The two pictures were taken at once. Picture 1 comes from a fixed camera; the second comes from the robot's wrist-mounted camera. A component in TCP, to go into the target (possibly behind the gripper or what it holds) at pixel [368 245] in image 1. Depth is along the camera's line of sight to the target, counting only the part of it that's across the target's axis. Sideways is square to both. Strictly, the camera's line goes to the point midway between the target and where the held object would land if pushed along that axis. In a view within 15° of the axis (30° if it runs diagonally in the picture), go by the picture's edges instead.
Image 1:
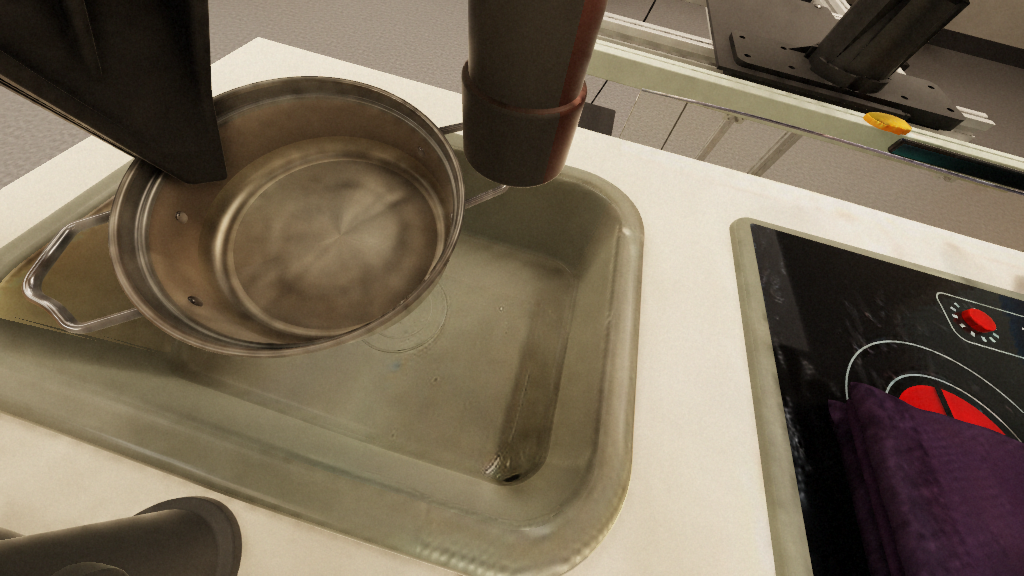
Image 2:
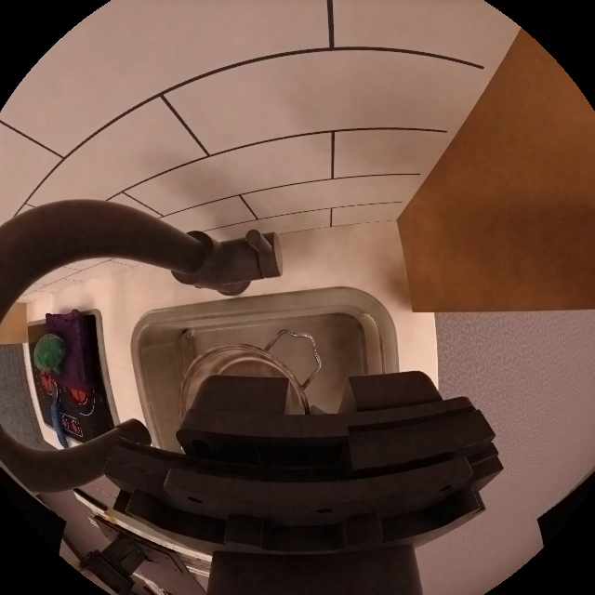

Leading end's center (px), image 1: [341, 237]
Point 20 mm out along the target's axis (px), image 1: [352, 213]
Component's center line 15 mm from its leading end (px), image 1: [325, 217]
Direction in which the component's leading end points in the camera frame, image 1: [-0.14, 0.32, 0.94]
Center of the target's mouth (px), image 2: [247, 409]
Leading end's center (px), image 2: [252, 408]
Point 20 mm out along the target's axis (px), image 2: [239, 419]
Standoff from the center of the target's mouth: 7 mm
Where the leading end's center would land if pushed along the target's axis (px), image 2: [255, 405]
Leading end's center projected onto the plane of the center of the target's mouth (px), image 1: [348, 247]
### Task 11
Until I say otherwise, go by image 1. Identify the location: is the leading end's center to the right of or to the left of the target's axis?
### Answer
Left
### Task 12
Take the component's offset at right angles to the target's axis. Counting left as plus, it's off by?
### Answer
7 mm
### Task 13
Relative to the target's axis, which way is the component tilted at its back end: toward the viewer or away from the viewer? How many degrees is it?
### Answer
9 degrees toward
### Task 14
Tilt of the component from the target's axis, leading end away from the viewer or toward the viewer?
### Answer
Away
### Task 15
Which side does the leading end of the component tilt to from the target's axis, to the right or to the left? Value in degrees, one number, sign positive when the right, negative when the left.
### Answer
5
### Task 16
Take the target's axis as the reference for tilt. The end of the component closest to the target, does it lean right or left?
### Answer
It leans right.
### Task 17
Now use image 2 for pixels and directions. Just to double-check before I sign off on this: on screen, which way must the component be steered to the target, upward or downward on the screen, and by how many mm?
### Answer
Downward, 5 mm
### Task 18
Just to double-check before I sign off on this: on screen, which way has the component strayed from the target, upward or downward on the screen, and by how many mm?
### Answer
Upward, 5 mm
